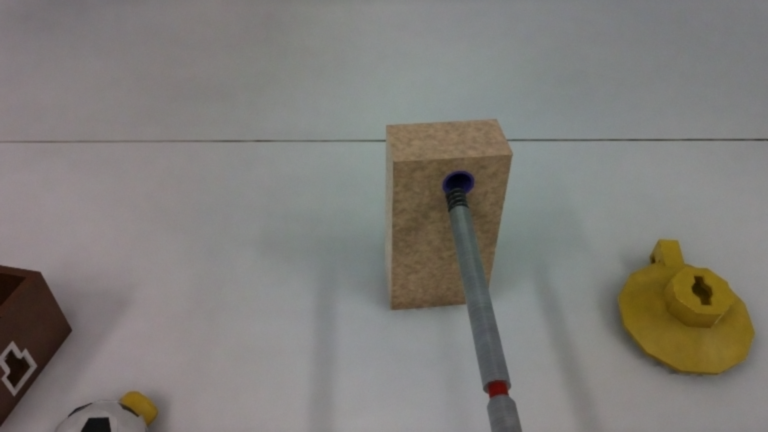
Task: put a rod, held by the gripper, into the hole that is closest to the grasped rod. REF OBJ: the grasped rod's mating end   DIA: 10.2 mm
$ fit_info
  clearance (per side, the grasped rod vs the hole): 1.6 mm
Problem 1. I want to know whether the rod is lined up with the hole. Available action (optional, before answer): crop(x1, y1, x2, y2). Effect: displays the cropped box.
crop(410, 150, 510, 250)
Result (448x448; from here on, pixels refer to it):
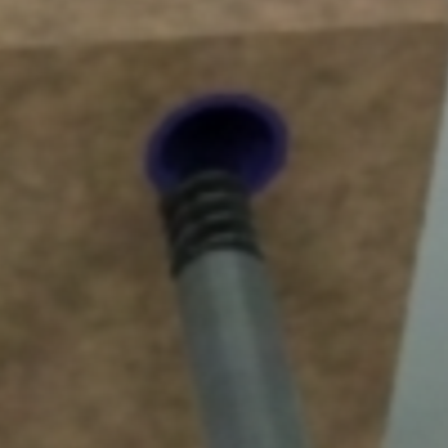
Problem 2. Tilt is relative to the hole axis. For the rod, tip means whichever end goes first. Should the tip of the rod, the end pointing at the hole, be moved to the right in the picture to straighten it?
No
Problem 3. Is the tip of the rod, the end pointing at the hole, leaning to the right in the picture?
Yes
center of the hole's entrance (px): (216, 152)
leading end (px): (200, 185)
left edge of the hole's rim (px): (159, 171)
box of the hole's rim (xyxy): [158, 105, 275, 198]
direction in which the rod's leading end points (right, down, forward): [-0.05, -0.66, 0.75]
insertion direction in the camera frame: [-0.11, -0.65, 0.75]
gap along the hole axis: 5 mm
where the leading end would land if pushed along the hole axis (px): (192, 159)
